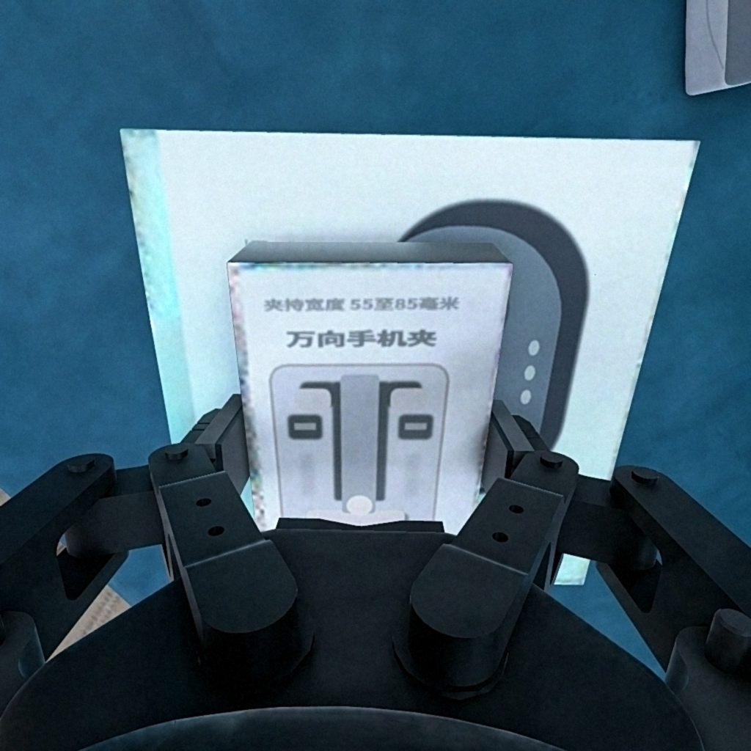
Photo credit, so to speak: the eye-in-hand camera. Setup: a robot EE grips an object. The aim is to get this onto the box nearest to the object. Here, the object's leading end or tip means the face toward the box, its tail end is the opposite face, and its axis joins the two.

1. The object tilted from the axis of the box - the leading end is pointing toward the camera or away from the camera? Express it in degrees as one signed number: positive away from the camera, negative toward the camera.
-4.6
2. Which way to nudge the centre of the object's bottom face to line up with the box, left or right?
right
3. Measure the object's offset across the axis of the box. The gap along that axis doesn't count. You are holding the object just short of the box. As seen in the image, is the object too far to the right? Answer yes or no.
No
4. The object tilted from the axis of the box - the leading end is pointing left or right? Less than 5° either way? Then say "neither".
neither
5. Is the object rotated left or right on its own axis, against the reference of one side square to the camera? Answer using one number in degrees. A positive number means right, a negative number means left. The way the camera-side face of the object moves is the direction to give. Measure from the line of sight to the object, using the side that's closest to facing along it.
-2.0
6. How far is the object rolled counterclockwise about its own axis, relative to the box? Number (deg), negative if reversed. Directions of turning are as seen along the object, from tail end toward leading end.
+0.3
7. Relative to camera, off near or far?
Far
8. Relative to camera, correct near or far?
Near
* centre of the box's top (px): [397, 400]
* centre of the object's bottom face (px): [366, 410]
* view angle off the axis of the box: 25.8°
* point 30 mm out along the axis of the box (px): [400, 446]
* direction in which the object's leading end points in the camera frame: [0.01, -0.46, 0.89]
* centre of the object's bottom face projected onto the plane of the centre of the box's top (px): [366, 402]
